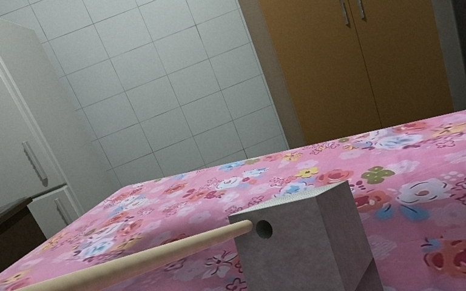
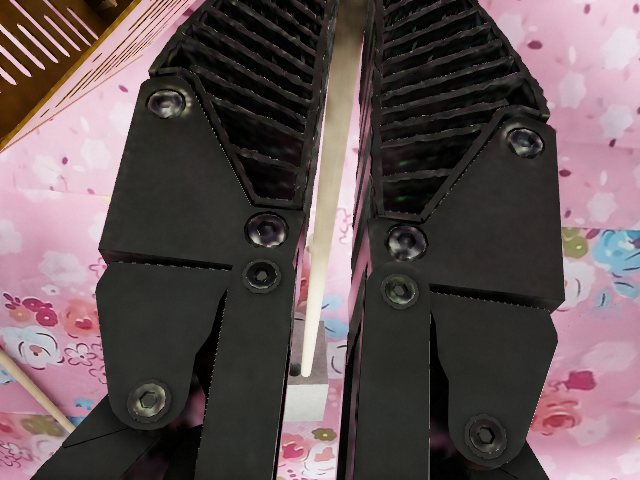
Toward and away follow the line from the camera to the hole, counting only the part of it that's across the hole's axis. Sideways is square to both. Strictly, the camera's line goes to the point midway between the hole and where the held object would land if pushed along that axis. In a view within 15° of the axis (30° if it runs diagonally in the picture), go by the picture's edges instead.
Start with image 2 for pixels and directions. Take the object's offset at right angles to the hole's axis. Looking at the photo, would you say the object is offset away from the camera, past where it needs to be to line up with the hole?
No
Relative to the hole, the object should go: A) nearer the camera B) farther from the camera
B
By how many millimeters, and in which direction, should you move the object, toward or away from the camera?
2 mm away from the camera
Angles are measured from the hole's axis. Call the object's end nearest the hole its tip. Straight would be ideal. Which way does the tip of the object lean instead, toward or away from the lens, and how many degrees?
Away from the lens, 4°
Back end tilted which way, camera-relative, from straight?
Toward the camera.
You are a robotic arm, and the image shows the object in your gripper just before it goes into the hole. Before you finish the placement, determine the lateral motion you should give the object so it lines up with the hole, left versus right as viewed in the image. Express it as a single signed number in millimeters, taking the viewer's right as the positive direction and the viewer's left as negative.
-5 mm
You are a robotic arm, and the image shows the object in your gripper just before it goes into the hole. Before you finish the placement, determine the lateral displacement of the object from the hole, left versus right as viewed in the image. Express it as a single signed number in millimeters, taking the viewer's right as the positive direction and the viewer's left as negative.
+5 mm
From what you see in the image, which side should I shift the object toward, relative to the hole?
The left
